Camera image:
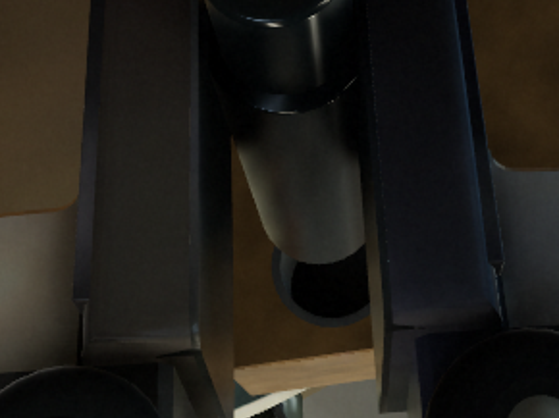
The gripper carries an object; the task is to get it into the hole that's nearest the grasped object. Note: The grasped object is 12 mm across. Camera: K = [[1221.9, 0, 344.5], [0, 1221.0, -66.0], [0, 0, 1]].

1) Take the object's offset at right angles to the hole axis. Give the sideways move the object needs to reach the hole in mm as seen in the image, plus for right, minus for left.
-1 mm
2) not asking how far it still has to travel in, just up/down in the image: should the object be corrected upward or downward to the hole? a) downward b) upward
b
